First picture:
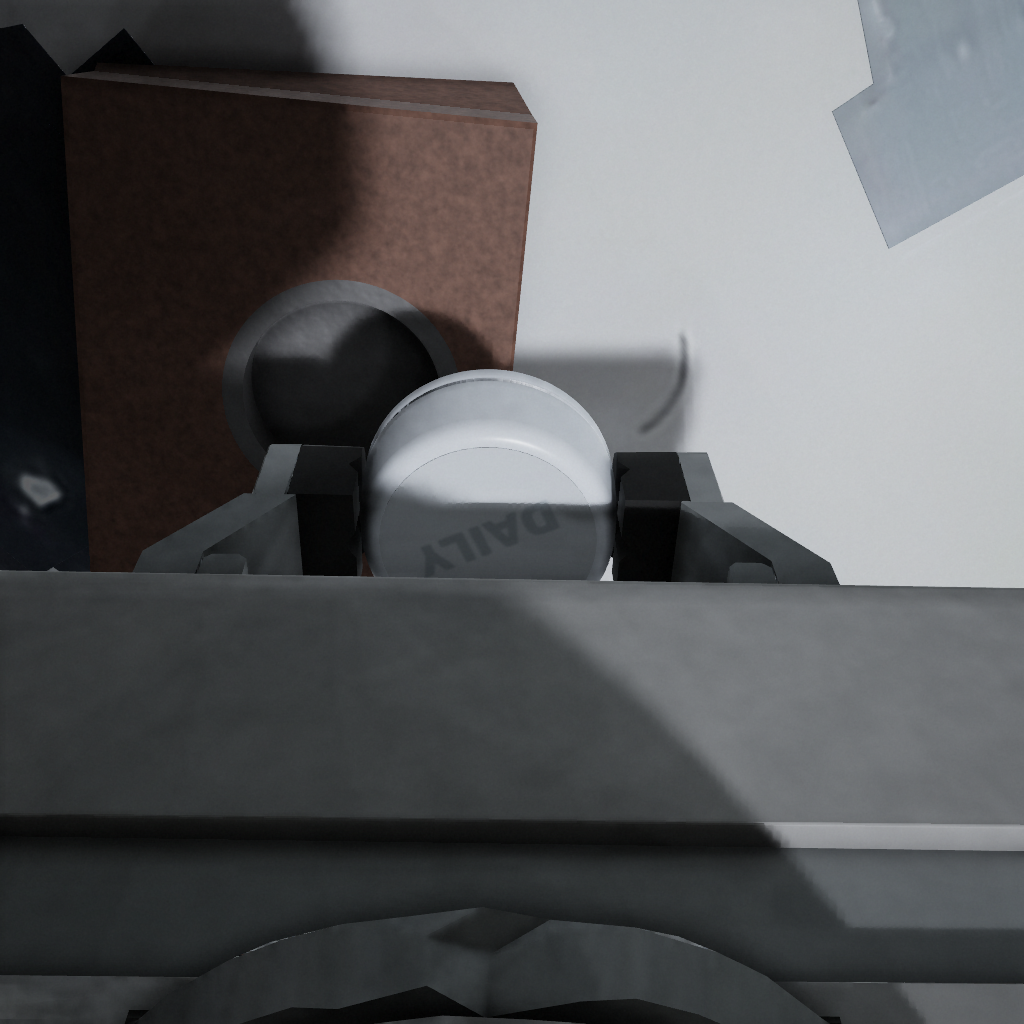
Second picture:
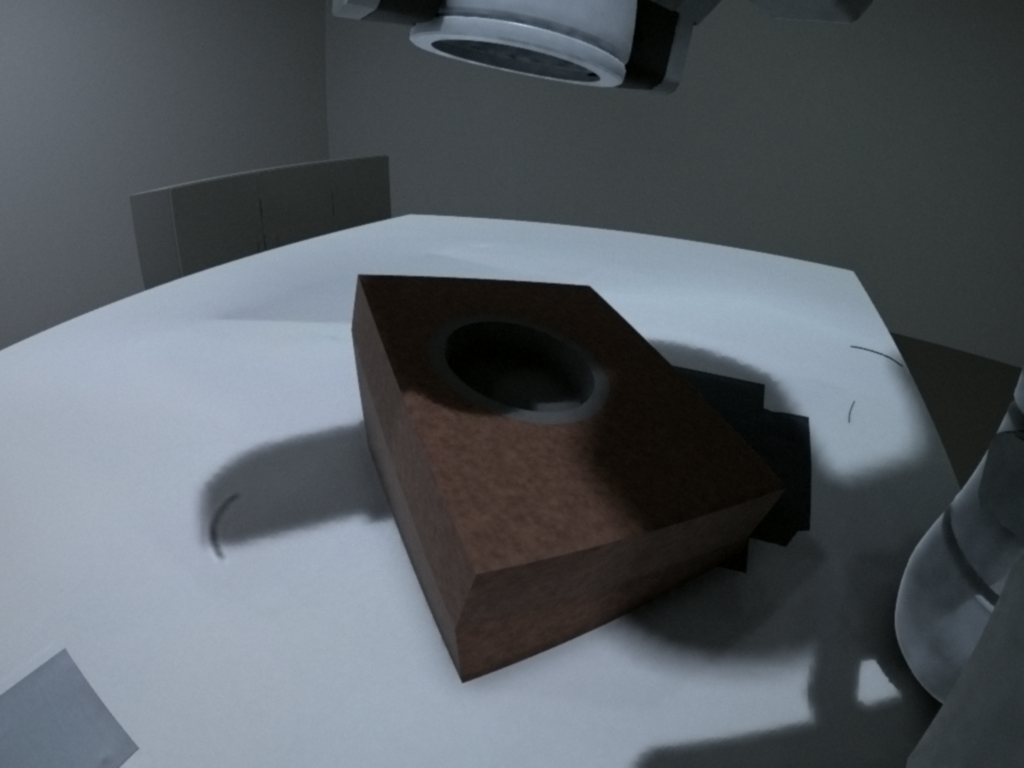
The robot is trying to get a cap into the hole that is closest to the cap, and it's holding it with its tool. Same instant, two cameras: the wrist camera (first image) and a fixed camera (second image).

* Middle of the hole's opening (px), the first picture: [342, 398]
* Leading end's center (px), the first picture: [489, 481]
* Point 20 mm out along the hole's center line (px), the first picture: [332, 427]
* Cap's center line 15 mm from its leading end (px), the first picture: [488, 529]
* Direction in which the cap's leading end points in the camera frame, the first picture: [-0.01, -0.52, 0.86]
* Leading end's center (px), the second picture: [515, 60]
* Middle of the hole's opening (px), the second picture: [520, 361]
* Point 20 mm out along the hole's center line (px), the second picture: [540, 302]
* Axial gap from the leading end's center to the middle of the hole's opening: 80 mm
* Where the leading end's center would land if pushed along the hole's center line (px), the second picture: [433, 398]
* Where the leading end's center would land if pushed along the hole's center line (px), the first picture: [483, 349]
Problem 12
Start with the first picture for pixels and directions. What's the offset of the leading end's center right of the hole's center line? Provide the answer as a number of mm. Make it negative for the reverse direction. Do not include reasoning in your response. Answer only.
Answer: 30
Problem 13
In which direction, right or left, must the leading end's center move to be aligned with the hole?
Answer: Left
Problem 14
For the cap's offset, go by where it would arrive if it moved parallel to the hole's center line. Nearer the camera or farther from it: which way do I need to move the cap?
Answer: Farther from it.
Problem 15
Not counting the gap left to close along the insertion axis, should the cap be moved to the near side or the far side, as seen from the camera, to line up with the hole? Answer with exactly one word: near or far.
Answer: far
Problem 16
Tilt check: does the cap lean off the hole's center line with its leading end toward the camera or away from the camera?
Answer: Toward
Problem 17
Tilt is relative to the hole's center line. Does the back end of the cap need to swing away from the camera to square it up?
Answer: No
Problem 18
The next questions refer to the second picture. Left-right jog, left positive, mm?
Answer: -20 mm
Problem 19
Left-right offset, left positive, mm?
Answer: 20 mm
